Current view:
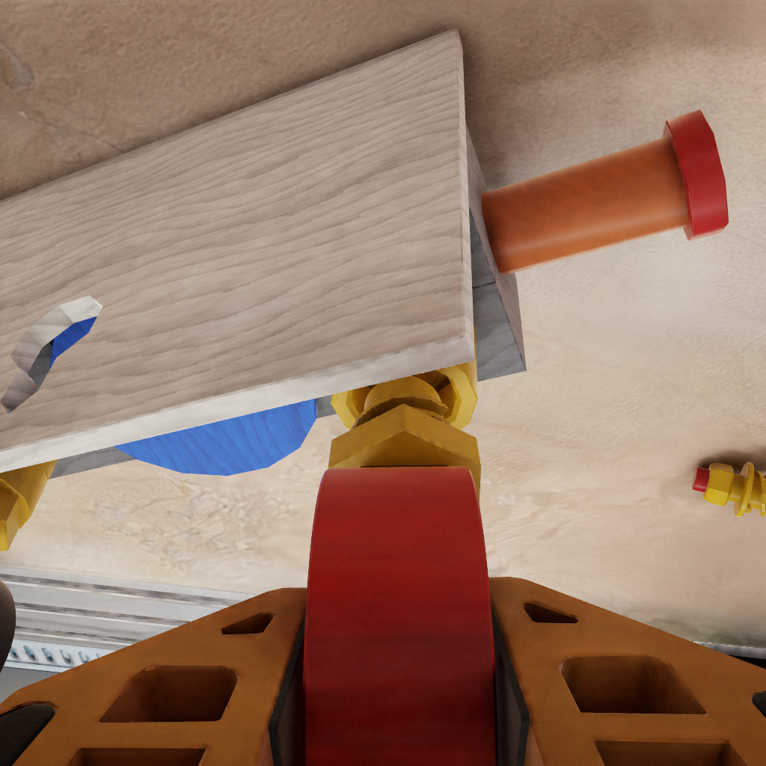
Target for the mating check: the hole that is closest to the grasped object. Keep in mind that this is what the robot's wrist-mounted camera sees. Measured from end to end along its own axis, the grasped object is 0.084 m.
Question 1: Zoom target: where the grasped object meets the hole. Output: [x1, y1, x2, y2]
[190, 170, 620, 600]
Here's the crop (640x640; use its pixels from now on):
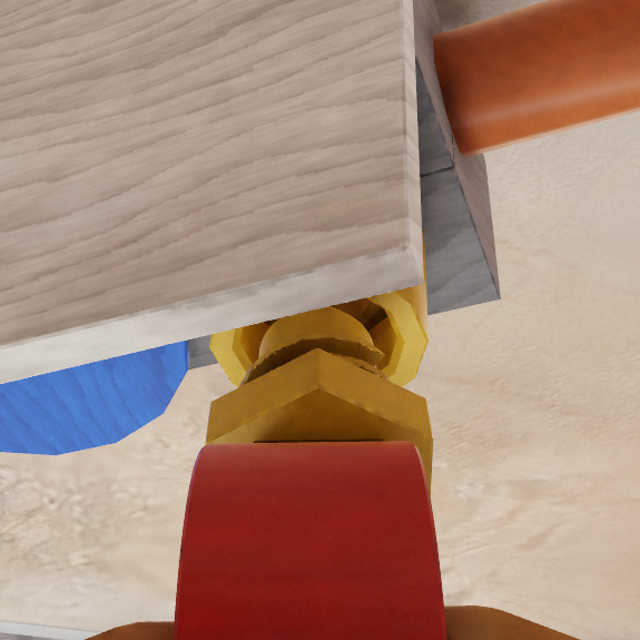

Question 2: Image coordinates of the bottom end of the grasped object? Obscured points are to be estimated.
[316, 348]

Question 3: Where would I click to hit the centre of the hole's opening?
[317, 345]

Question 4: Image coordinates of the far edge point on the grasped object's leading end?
[314, 394]

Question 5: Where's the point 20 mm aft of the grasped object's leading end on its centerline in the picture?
[318, 441]

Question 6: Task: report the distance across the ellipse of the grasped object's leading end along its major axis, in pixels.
111

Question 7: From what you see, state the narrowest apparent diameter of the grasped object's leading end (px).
93

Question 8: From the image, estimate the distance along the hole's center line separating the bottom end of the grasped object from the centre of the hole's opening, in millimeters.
4.2

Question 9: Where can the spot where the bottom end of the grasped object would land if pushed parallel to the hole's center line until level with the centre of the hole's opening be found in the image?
[318, 325]

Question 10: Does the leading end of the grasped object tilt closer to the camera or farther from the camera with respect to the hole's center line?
farther

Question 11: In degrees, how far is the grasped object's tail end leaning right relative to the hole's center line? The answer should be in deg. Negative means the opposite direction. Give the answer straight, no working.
+2

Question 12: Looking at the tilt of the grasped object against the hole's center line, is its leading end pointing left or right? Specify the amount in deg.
2° left

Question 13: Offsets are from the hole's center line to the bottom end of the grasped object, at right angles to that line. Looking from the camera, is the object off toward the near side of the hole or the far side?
Near side
